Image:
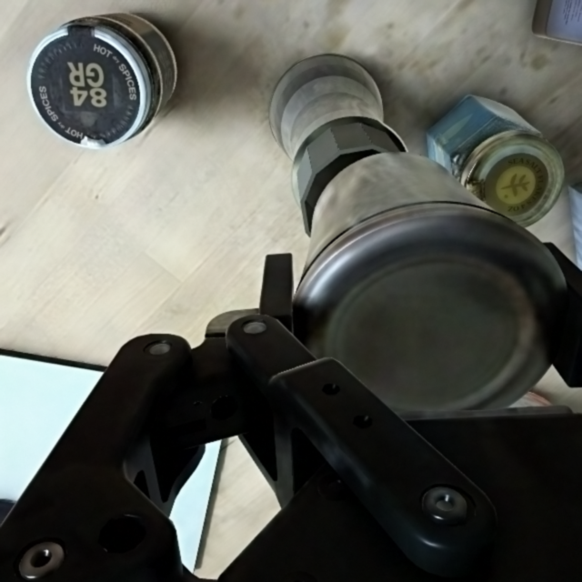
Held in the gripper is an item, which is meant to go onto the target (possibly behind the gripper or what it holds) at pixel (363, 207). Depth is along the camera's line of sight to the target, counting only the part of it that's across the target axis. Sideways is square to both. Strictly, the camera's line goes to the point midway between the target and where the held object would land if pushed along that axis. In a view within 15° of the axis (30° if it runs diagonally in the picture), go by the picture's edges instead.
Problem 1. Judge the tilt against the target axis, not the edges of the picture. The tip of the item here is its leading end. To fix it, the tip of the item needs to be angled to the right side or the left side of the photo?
It needs to be angled to the left side.
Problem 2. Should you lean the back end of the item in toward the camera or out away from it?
toward
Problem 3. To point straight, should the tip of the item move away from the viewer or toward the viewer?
away
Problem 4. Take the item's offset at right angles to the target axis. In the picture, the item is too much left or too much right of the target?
Too much right
